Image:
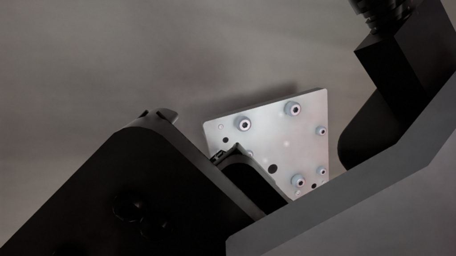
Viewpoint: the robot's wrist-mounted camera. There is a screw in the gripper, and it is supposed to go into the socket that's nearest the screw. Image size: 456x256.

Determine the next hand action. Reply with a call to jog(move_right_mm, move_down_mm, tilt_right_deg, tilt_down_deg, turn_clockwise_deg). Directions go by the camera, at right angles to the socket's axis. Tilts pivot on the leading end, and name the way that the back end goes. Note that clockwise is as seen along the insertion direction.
jog(5.8, -8.6, 6, 10, 0)

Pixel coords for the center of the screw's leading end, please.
[219, 151]

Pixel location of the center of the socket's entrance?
[225, 140]

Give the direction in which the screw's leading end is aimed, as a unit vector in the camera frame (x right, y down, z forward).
[-0.18, -0.15, 0.97]

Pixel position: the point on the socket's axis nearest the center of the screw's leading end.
[226, 140]

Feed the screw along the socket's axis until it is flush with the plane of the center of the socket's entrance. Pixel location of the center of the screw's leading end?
[218, 150]

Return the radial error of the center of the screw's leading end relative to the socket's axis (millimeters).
10.4 mm
